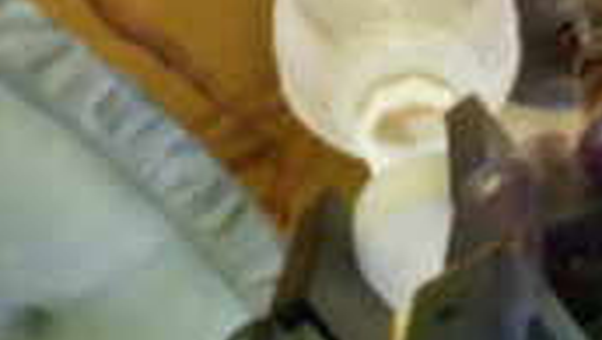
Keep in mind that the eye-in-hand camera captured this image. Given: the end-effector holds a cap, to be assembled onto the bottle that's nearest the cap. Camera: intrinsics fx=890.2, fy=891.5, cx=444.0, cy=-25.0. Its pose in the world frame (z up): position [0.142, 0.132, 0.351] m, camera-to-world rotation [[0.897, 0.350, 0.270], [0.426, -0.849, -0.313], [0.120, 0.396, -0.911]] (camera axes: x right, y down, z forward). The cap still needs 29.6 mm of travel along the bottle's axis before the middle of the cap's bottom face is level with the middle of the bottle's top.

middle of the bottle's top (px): (413,141)
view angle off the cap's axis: 39 degrees

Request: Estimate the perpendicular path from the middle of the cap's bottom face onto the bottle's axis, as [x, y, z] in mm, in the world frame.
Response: [1.0, -3.6, 0.0]
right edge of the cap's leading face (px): (508,202)
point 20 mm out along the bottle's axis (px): (423,201)

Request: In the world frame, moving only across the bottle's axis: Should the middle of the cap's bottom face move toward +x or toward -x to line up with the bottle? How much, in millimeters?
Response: +x, 1.0 mm

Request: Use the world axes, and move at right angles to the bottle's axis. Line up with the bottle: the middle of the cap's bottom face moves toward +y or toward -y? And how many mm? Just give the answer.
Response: -y, 3.6 mm

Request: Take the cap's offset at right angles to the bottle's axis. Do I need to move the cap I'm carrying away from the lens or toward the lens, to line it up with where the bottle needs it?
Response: I need to move it away from the lens.

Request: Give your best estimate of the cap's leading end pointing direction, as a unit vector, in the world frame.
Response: [-0.01, -0.01, -1.00]
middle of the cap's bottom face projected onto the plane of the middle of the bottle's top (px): (416,126)
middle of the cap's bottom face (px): (431,217)
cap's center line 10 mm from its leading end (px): (438,254)

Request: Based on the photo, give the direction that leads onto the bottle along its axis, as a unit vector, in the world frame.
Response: [0.00, 0.00, -1.00]
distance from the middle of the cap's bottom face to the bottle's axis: 3.8 mm
